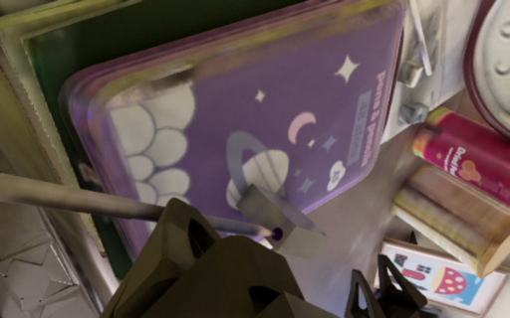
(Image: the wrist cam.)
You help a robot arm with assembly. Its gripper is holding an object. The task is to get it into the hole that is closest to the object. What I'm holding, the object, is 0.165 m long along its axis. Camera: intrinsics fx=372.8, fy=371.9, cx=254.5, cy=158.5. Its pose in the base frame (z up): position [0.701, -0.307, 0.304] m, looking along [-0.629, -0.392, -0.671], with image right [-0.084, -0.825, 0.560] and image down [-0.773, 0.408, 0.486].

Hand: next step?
Swing the object's tail end 2.9 degrees up in the image and 7.2 degrees away from the camera, pivoting on its leading end. Then slide it straight in.
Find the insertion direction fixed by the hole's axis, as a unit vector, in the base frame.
[-0.75, -0.66, 0.00]
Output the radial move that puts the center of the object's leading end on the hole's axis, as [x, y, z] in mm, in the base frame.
[0.2, -0.2, -0.4]
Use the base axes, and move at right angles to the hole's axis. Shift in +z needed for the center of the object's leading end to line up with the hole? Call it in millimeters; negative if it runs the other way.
-0.4
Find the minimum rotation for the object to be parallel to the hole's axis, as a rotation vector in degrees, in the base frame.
[-5, 6, 0]
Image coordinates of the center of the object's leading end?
(274, 234)
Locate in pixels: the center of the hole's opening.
(277, 234)
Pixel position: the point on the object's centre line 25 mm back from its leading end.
(254, 230)
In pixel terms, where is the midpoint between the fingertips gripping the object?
(179, 213)
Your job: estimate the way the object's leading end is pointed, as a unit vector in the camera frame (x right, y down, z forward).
[0.52, 0.25, 0.82]
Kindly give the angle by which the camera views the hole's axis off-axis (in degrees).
35.7 degrees
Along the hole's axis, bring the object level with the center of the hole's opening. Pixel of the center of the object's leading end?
(277, 234)
